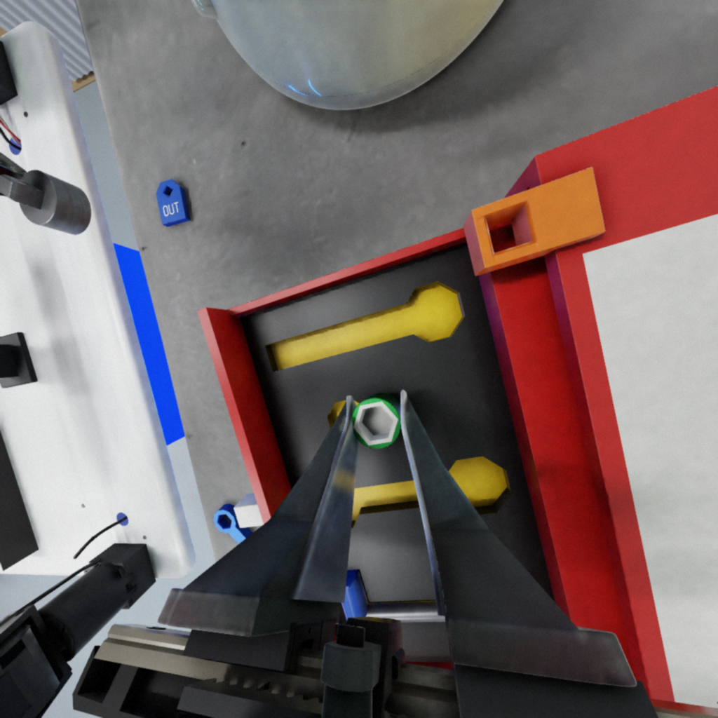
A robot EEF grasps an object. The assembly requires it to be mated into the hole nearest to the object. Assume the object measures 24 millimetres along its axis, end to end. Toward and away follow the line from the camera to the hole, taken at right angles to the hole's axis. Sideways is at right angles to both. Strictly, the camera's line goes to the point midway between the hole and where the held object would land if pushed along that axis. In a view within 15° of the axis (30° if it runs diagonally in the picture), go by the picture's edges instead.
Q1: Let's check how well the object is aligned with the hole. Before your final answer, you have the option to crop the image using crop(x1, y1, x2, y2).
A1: crop(260, 330, 480, 550)
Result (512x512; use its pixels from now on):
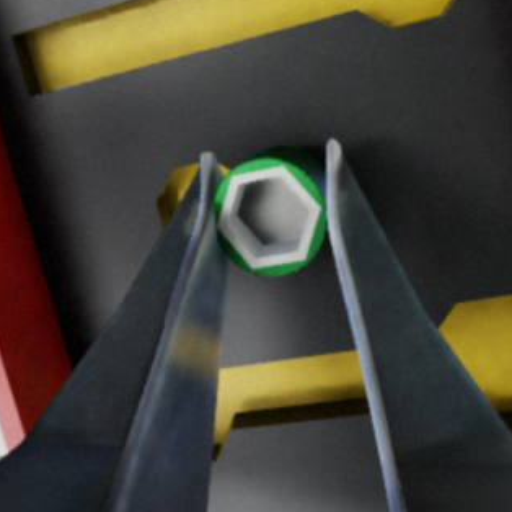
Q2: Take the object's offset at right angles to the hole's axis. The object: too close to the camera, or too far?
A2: Too close
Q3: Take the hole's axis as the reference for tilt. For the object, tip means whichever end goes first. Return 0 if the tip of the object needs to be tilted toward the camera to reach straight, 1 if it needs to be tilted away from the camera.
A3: 0
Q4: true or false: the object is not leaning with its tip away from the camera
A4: false
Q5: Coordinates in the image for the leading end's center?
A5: [283, 193]
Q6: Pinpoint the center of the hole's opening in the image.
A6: [206, 211]
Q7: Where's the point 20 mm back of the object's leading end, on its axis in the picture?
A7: [271, 212]
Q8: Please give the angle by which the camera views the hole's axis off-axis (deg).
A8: 25°
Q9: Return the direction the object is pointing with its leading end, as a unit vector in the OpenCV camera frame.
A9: [0.22, 0.04, 0.98]
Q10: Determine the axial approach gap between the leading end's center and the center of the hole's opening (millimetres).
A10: 3.6 mm
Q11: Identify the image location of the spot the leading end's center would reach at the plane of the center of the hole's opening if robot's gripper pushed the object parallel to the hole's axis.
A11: [285, 188]
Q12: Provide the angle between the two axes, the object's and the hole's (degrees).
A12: 9°
